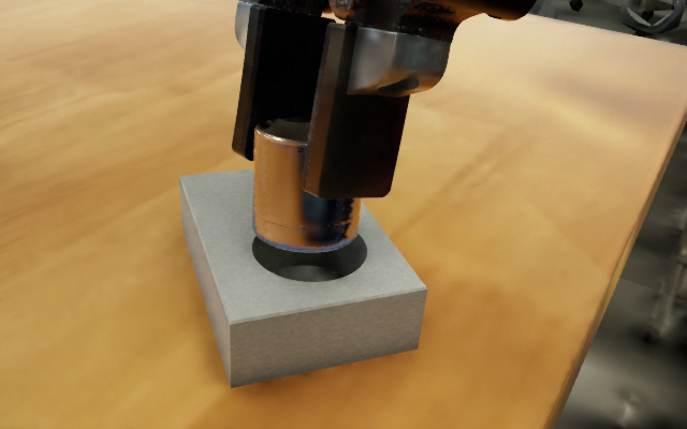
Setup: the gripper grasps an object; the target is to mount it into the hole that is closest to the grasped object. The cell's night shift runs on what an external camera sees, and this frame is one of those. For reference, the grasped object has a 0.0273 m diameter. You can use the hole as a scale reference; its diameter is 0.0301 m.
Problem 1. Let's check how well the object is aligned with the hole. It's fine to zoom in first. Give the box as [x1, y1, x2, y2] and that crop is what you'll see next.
[200, 140, 450, 390]
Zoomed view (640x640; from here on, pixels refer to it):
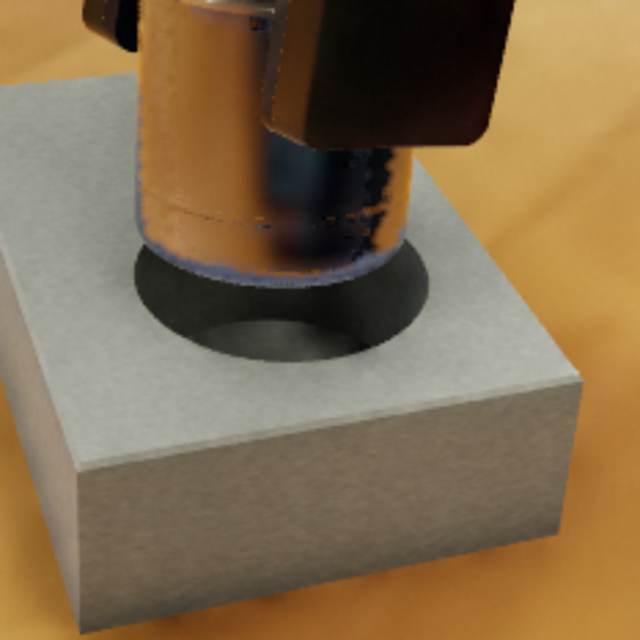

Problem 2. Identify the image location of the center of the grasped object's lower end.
(269, 240)

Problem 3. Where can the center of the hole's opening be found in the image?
(282, 273)

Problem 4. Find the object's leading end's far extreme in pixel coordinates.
(272, 193)

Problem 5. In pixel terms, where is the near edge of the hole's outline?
(278, 362)

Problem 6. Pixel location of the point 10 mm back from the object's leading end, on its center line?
(275, 146)

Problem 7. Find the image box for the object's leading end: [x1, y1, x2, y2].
[135, 193, 401, 294]

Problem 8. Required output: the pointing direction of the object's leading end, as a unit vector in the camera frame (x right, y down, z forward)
[-0.07, 0.94, 0.35]

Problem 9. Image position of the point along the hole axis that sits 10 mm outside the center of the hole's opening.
(286, 189)

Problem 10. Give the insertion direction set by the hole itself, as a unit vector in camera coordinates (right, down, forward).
[-0.07, 0.85, 0.52]

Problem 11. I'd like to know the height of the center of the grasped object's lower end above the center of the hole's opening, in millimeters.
4.5

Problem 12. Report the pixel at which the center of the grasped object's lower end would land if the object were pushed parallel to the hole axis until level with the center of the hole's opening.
(268, 277)

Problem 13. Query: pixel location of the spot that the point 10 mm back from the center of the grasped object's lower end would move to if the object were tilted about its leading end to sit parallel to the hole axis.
(274, 154)

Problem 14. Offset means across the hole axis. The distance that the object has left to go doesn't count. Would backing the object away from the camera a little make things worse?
No

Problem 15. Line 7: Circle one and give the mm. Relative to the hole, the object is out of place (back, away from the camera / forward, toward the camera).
Forward, toward the camera, 0.9 mm

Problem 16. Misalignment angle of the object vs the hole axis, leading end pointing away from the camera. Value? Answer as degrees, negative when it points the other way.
-11

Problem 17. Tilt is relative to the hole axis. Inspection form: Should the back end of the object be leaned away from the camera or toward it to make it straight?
The back end should be leaned 11° toward the camera.

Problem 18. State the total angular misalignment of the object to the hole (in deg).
11
